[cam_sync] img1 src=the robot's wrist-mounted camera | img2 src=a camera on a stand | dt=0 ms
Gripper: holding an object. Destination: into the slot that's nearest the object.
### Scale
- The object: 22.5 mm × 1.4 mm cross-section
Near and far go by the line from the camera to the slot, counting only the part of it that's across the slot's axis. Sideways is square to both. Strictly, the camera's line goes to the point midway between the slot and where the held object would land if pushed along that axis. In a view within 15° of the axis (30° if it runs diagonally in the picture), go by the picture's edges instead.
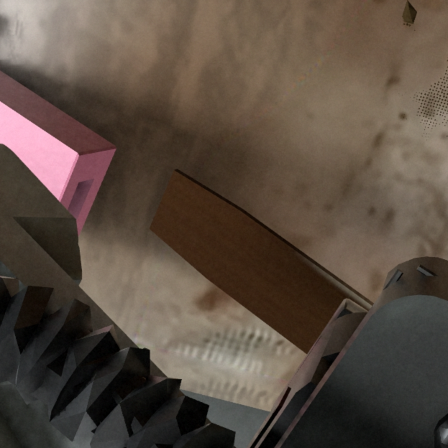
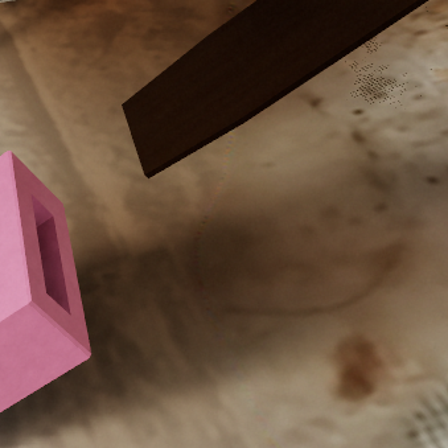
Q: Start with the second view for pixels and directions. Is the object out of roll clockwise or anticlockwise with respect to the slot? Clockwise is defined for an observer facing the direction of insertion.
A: Anticlockwise
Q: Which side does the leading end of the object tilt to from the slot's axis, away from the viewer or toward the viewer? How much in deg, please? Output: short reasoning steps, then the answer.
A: If it were straight, the object would be seen about 79° from end-on
It's seen about 76° from end-on
Its rear end leans 79 - 76 = 3° toward the viewer, so its leading end points away from the viewer
Answer: Away, 3°
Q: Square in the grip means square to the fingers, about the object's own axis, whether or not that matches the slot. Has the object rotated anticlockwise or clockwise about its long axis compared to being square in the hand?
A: Anticlockwise
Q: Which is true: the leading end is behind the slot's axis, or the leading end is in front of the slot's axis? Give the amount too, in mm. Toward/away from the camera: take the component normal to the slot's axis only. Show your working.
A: The second view: leading end at [134, 140], slot at [50, 252]
The first view: leading end at [162, 199], slot at [67, 225]
Let g be the gap along the axis, d the offset away from the second view's camera, and s the offset downward in the second view
s ≈ -7.9 mm
In the second view it looks 24.4 mm out along the axis: 0.95 g + 0.32 d + 0.01 s = 24.4
In the first view it looks -18.9 mm across the axis (down is positive): -1.0 d + 0.07 s = -18.9
Solving: g = 19.6 mm, d = 18.3 mm
Answer: Behind, 18.3 mm
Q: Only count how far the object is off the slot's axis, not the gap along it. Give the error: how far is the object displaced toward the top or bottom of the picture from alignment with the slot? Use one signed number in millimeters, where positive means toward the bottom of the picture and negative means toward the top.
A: -7.9 mm
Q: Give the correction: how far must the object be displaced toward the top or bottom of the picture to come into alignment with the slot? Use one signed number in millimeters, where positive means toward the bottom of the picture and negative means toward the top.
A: +7.9 mm
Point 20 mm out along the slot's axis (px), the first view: [127, 266]
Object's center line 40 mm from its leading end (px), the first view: [288, 292]
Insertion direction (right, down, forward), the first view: [-0.82, -0.53, 0.21]
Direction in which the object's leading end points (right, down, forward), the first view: [-0.79, -0.57, 0.22]
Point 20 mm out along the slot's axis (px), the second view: [142, 189]
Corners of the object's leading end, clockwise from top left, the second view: [121, 104], [125, 108], [148, 179], [144, 175]
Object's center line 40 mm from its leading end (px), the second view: [326, 8]
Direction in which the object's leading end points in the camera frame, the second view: [-0.78, 0.46, 0.42]
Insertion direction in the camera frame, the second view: [-0.79, 0.48, 0.38]
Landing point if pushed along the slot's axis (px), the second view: [51, 198]
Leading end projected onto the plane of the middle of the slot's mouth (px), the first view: [102, 159]
